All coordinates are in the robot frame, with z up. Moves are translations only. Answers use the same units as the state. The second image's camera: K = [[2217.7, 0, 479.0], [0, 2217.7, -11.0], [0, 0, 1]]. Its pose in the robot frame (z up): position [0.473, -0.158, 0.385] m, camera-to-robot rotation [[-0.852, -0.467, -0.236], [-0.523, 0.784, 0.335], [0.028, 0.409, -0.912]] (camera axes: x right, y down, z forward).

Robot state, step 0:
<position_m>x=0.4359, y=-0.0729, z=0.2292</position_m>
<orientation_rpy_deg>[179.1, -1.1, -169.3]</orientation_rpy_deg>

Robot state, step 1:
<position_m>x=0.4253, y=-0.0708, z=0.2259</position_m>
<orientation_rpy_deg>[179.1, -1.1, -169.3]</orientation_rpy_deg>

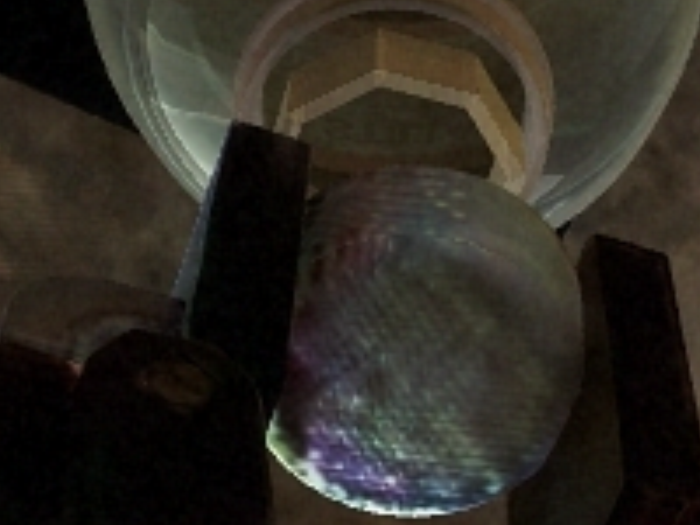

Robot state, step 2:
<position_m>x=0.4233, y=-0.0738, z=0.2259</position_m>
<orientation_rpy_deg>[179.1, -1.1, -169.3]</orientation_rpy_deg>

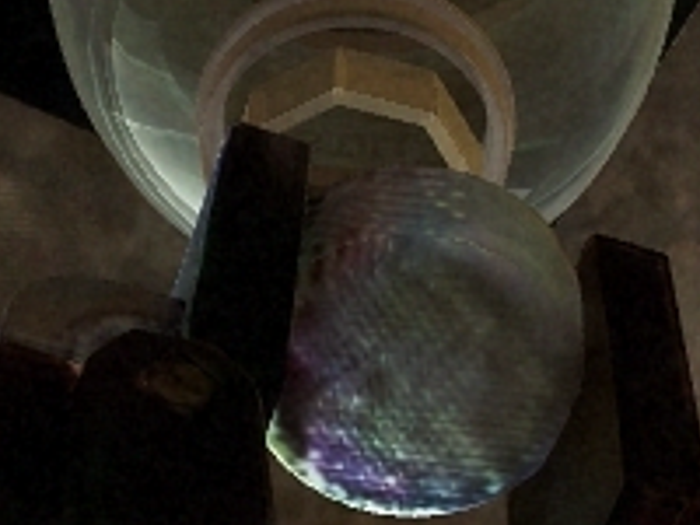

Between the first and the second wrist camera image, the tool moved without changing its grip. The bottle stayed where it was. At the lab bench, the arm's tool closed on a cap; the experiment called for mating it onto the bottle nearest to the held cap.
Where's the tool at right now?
x=0.4233, y=-0.0738, z=0.2259
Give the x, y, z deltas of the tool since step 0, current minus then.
x=-0.0126, y=-0.0009, z=-0.0033
